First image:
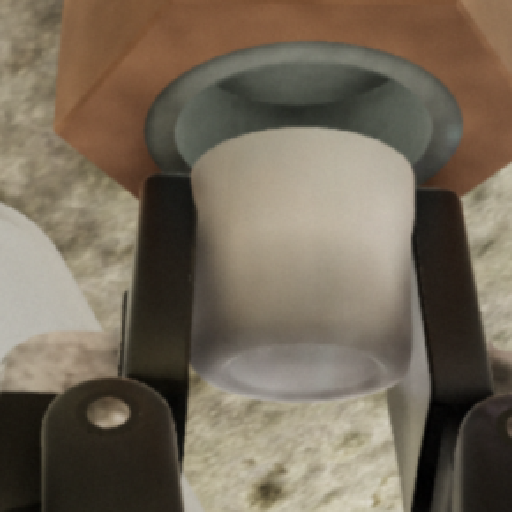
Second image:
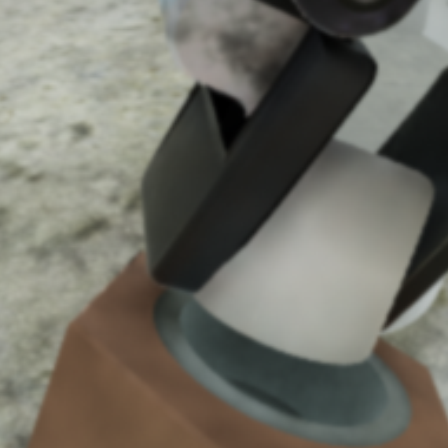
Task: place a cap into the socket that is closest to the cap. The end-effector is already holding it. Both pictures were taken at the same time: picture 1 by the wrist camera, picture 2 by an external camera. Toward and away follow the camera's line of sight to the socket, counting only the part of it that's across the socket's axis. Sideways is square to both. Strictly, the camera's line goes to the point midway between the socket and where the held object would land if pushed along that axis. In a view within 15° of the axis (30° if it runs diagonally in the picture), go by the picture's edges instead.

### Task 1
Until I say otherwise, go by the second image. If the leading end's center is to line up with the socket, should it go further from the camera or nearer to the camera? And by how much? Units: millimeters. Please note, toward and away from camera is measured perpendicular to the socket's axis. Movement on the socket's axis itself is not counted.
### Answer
3.8 mm nearer
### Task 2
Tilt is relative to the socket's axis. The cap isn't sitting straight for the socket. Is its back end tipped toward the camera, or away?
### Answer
Away
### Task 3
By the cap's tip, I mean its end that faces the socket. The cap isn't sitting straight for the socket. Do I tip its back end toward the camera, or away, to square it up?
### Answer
Toward
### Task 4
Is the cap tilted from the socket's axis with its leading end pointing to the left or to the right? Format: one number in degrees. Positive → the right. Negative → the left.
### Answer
2
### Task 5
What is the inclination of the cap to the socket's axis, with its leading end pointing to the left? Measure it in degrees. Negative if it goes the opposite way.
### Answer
-2
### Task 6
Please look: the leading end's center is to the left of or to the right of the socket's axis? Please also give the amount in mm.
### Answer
3.1 mm left
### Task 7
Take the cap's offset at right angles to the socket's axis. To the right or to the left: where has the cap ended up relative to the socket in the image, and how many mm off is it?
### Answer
To the left, 3.1 mm
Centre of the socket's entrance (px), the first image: (303, 136)
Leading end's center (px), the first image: (301, 179)
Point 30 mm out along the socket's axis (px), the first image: (309, 375)
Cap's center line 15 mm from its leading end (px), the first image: (302, 297)
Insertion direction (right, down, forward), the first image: [-0.01, -0.87, 0.48]
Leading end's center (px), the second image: (280, 315)
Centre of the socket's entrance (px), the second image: (287, 353)
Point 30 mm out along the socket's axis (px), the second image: (386, 136)
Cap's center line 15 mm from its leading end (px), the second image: (322, 212)
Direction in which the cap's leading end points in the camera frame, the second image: [-0.32, 0.93, 0.17]
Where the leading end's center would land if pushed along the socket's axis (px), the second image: (271, 332)
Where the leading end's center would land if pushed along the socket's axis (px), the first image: (301, 159)
